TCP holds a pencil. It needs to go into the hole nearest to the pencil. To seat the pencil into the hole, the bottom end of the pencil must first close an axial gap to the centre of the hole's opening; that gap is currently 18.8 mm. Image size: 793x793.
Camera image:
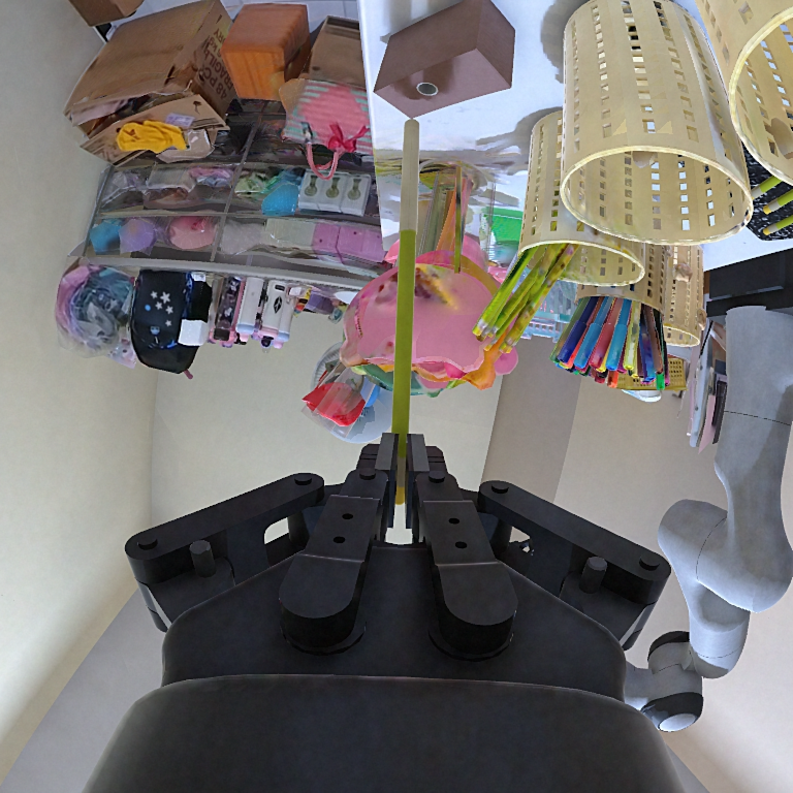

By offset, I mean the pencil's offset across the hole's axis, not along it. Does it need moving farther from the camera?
No.
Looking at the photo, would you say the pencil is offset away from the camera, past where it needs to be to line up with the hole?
Yes
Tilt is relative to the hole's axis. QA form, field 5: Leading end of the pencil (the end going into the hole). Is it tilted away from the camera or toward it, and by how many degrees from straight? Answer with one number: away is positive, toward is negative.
5°
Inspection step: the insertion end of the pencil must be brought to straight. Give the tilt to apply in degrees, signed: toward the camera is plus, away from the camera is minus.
5°
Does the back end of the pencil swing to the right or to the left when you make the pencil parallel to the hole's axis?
Left
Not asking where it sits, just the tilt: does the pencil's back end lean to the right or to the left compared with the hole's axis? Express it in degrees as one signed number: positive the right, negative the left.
+7
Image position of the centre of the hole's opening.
(427, 89)
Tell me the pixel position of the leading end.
(412, 121)
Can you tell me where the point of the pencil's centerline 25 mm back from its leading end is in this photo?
(410, 161)
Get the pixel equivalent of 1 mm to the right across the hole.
2.1
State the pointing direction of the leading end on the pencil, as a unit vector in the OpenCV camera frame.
[0.04, -1.00, 0.00]
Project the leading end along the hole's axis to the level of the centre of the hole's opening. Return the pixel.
(418, 95)
